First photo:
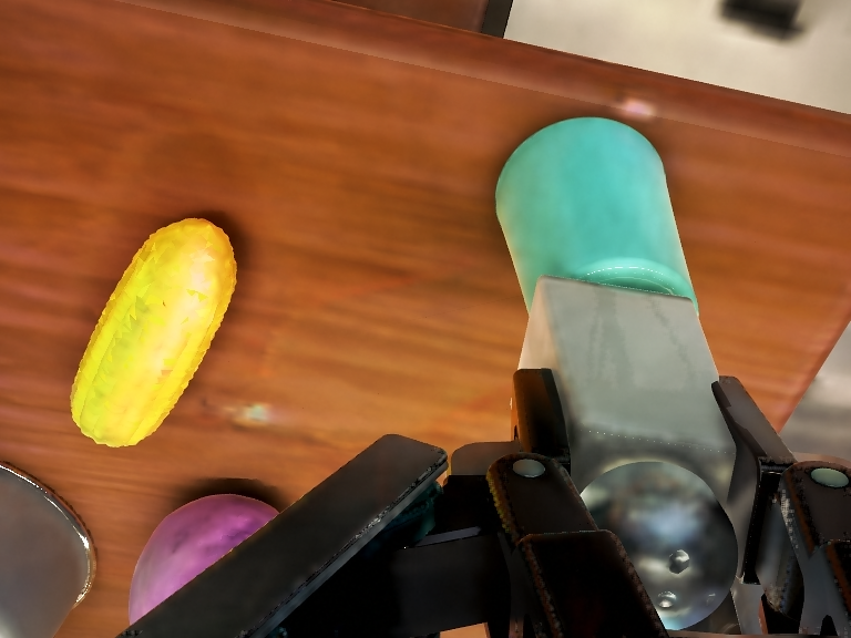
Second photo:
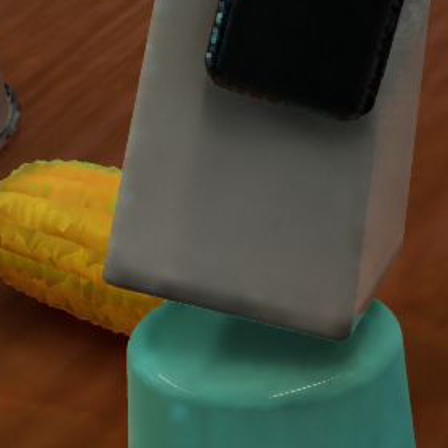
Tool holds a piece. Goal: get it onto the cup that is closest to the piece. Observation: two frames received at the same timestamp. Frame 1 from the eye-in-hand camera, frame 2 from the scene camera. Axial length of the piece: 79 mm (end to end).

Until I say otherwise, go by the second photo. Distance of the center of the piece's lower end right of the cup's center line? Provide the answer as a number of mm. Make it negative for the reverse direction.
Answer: 0

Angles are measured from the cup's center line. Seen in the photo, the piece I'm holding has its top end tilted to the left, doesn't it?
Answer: No

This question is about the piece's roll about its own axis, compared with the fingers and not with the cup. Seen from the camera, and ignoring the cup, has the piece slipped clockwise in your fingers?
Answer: Yes

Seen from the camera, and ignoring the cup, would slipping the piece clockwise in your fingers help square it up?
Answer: No

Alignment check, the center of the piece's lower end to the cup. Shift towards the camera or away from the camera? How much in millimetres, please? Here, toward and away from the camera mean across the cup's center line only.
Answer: 6 mm towards

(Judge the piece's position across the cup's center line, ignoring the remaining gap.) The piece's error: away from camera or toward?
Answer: Away from the camera.

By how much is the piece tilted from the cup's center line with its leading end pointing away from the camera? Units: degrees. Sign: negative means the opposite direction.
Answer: -1
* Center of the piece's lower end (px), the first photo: (597, 352)
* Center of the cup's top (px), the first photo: (617, 331)
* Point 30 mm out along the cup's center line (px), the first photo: (641, 418)
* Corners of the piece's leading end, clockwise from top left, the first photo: (538, 271), (693, 296), (652, 428), (508, 405)
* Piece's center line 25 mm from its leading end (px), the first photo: (613, 409)
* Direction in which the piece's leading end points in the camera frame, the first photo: [0.06, -0.42, 0.90]
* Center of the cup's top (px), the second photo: (262, 329)
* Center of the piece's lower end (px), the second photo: (255, 269)
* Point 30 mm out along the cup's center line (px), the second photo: (248, 127)
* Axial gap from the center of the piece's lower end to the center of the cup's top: 7 mm
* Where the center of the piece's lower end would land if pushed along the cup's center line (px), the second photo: (258, 311)
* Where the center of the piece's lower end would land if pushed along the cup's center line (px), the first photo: (593, 335)
